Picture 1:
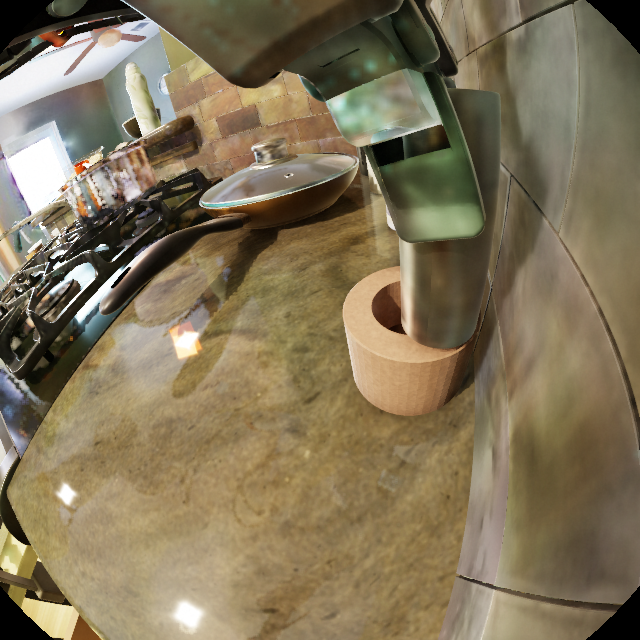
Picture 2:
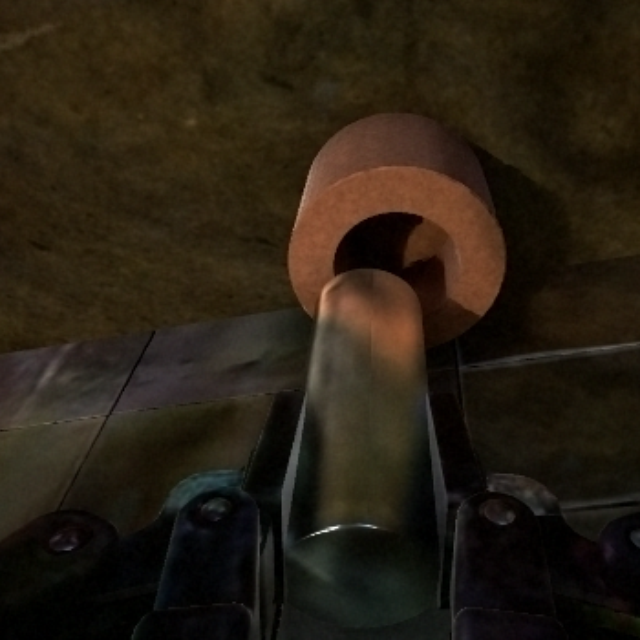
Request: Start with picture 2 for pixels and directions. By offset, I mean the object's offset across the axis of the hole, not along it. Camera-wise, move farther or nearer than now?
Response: Nearer
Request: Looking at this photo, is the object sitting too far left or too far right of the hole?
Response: It's sitting too far left.
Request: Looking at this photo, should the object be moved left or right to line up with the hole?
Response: It should be moved right.
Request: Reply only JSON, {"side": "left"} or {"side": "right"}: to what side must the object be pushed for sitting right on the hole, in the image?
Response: {"side": "right"}
